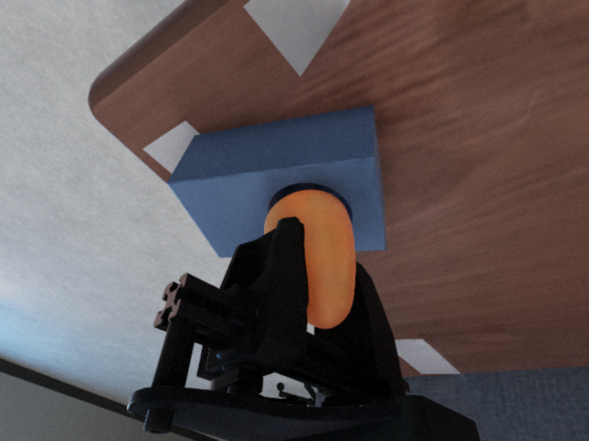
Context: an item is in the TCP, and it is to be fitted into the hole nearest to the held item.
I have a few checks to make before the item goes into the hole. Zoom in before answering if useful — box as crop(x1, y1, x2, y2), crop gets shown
crop(190, 120, 450, 380)
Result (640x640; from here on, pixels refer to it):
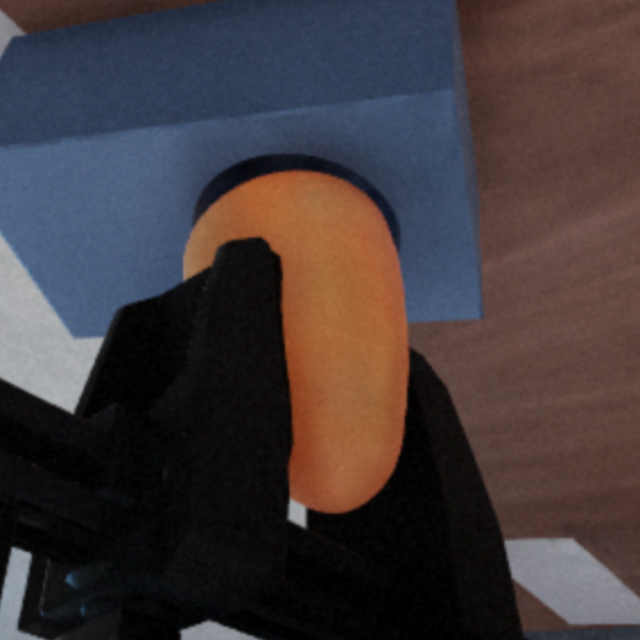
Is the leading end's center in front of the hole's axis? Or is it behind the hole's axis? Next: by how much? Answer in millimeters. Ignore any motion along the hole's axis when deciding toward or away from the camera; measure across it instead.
In front, 4.7 mm
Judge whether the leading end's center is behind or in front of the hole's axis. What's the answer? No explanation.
In front
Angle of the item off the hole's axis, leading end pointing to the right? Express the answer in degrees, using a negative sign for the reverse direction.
-14
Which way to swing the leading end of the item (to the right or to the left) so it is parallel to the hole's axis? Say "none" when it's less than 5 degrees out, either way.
Right
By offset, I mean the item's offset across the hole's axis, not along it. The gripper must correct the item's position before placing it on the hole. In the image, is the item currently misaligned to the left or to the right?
To the left
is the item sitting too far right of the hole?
no
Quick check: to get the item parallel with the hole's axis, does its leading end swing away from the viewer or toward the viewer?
Toward
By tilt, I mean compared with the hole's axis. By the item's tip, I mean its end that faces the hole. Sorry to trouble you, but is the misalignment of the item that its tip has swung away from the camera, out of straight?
Yes
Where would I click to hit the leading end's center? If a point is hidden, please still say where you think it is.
(287, 255)
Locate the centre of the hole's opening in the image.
(296, 234)
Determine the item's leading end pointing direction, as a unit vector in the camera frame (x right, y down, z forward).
[-0.12, -0.65, 0.75]
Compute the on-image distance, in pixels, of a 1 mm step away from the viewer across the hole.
3.7
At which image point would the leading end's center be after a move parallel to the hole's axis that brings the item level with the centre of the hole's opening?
(293, 215)
